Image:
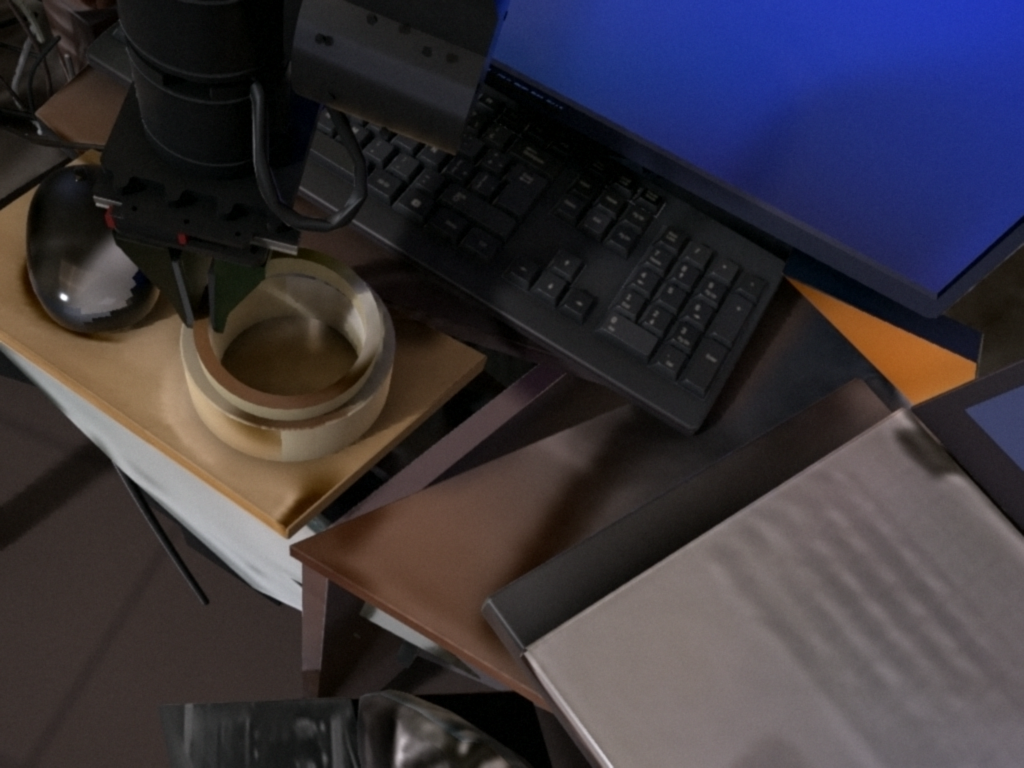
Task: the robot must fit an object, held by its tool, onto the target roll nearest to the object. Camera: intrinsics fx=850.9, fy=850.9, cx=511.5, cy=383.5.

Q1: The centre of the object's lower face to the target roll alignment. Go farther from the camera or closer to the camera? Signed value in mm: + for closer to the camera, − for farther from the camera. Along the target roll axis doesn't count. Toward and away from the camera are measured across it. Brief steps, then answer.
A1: Lower end at [289, 337], target roll at [290, 336]
Gap along the axis ≈ 7.9 mm
Pushed straight on, it lands at [289, 345]
Its miss has a component of 9.1 px closer to the camera
Scale that way ≈ 1.63 px/mm
Offset = 9.1 / 1.63 = 5.6 mm
Answer: -5.6
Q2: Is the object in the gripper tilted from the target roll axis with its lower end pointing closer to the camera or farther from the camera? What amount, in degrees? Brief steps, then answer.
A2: Lower end at [289, 337]
10 mm back along its center line: [289, 329]
If it were straight, that would be at [289, 327]
The difference has a component of 2.1 px closer to the camera
At about 1.68 px/mm, that's 2.1 / 1.68 = 1.2 mm
Its top leans asin(1.2 / 10) = 7° that way, so its lower end points farther from the camera
Answer: Farther, 7°
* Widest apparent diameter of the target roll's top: 216 px
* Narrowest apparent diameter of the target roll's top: 176 px
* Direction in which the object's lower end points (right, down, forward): [-0.21, 0.38, 0.90]
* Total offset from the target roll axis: 5.6 mm
